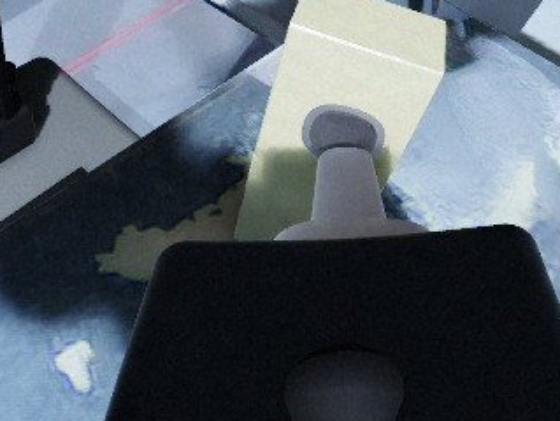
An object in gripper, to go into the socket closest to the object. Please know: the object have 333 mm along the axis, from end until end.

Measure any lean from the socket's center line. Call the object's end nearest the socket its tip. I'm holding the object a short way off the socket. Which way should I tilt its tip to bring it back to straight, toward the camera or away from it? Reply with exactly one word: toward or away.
away
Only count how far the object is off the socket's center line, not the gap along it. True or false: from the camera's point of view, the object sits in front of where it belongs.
False
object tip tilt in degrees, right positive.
-14
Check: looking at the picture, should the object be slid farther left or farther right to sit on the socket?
Farther left
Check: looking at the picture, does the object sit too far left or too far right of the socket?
Too far right
